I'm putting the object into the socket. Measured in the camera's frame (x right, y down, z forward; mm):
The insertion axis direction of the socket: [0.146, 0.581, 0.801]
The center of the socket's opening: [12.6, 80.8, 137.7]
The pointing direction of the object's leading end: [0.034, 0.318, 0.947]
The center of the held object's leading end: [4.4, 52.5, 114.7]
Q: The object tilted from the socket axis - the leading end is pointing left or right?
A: Left
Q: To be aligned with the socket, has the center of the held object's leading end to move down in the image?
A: Yes
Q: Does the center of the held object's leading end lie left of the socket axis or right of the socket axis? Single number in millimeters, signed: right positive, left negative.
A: -3
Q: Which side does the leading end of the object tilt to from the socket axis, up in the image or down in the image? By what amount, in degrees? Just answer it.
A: 17° up
